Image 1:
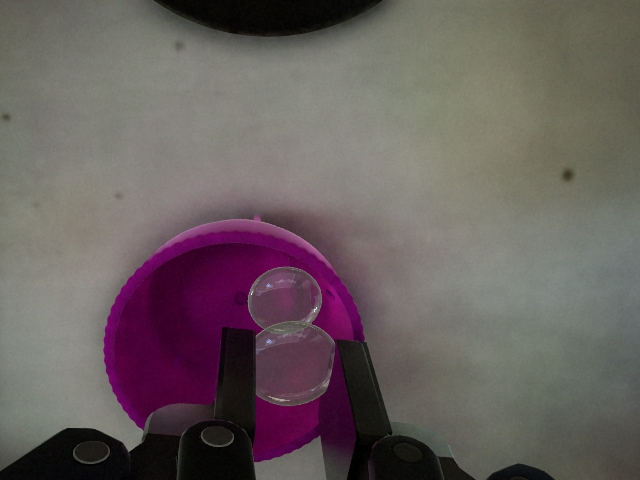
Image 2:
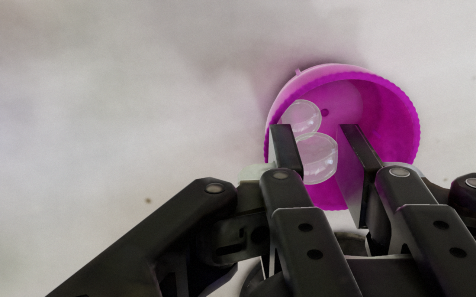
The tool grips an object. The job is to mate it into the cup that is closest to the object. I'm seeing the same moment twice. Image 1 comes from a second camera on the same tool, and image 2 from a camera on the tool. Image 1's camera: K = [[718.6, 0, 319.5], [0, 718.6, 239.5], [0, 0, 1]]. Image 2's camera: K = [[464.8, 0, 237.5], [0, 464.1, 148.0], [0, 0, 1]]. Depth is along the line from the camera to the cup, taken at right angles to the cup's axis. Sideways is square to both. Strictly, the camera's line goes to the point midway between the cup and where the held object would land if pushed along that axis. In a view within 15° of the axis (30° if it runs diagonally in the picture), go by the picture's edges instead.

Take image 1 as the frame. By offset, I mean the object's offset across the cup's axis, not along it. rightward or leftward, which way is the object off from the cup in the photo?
rightward

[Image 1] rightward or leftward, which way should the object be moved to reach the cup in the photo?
leftward

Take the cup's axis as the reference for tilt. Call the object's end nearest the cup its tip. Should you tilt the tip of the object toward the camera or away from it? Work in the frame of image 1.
away

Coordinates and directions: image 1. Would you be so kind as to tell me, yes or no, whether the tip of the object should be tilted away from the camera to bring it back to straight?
Yes
